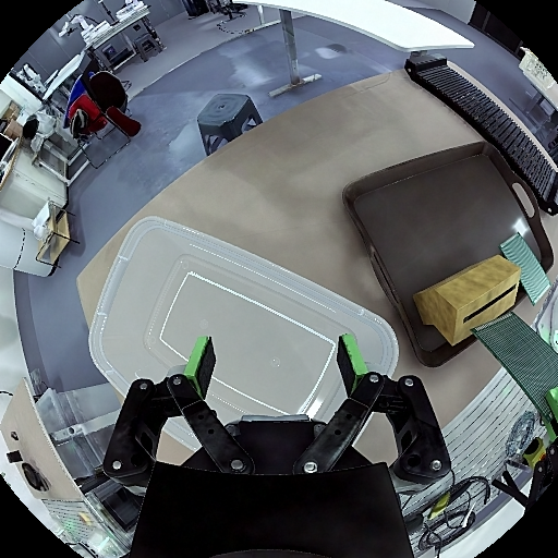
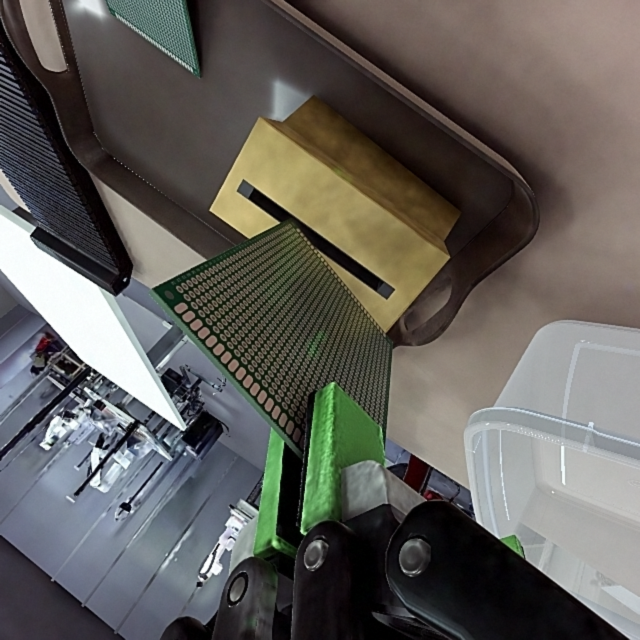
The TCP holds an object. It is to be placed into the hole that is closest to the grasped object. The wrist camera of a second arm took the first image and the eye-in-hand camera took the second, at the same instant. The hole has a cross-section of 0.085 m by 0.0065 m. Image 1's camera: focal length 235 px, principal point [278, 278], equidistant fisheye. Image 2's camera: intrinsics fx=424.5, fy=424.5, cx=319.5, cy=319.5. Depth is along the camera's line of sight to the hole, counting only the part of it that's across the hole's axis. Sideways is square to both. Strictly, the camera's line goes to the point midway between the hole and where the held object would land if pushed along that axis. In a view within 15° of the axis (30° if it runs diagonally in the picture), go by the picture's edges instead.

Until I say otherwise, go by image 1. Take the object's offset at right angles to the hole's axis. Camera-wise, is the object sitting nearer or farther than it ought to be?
nearer
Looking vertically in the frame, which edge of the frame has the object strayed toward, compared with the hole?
The bottom edge
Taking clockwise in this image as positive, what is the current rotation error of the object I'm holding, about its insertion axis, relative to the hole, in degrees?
+15°
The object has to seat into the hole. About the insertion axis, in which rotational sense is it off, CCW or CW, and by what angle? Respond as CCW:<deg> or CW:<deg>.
CW:15
